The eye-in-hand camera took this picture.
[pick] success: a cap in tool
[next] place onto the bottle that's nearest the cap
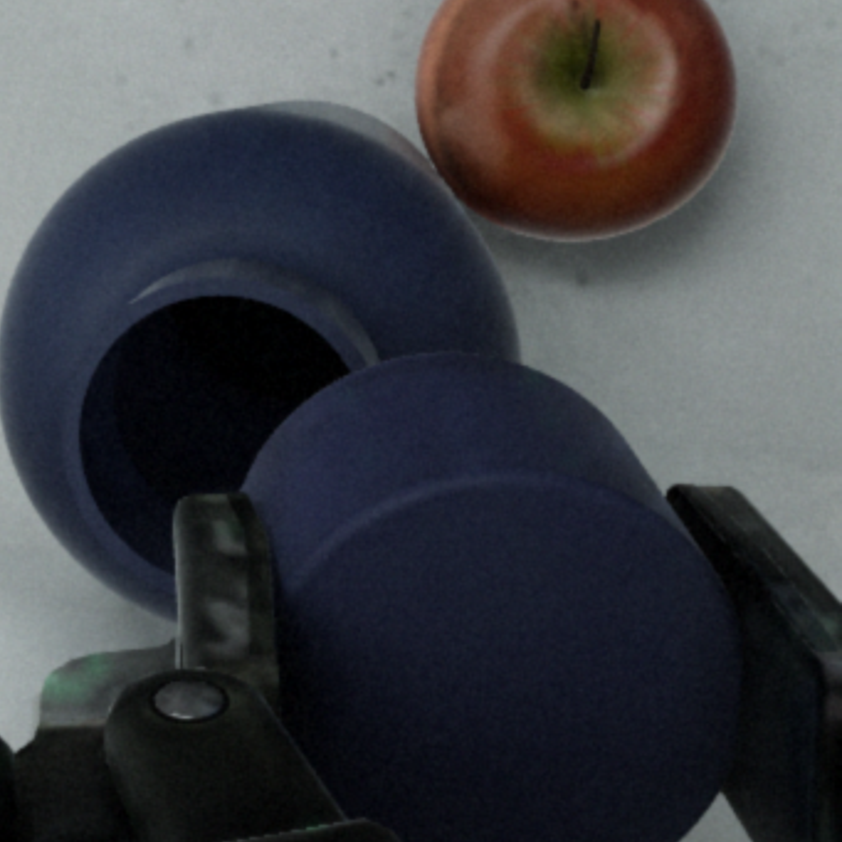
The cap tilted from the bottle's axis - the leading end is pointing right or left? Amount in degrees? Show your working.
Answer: Leading end at (439, 546)
20 mm back along its center line: (481, 656)
If it were straight, that would be at (448, 607)
The difference has a component of 33.5 px right
At about 11.6 px/mm, that's 33.5 / 11.6 = 2.9 mm
Its tail end leans asin(2.9 / 20) = 8° that way, so its leading end points left
=> Left, 8°
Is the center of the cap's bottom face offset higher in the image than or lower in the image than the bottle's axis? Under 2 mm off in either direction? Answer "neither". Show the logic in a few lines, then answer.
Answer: Leading end at (439, 546), bottle at (222, 441)
Gap along the axis ≈ 13.9 mm
Pushed straight on, it lands at (435, 512)
Its miss has a component of 62.3 px toward the bottom of the picture
Scale that way ≈ 9.12 px/mm
Offset = 62.3 / 9.12 = 6.8 mm
=> Lower
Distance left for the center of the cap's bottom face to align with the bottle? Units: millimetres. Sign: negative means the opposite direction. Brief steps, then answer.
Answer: Leading end at (439, 546), bottle at (222, 441)
Gap along the axis ≈ 13.9 mm
Pushed straight on, it lands at (435, 512)
Its miss has a component of 212.4 px right
Scale that way ≈ 9.24 px/mm
Offset = 212.4 / 9.24 = 23.0 mm
=> 23.0
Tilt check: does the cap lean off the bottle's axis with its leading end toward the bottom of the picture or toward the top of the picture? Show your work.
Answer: Leading end at (439, 546)
20 mm back along its center line: (481, 656)
If it were straight, that would be at (448, 607)
The difference has a component of 49.7 px toward the bottom of the picture
At about 11.27 px/mm, that's 49.7 / 11.27 = 4.4 mm
Its tail end leans asin(4.4 / 20) = 13° that way, so its leading end points toward the top of the picture
=> Up
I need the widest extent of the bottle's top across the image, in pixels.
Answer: 335 px
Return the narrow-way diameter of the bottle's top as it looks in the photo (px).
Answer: 318 px
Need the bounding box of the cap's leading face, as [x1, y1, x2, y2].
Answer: [229, 349, 654, 733]
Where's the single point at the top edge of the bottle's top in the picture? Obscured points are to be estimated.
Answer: (222, 275)
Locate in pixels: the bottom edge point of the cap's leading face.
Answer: (431, 735)
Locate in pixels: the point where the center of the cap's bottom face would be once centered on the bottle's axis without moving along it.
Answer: (210, 469)
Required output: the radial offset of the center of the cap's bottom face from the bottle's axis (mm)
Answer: 24.0 mm
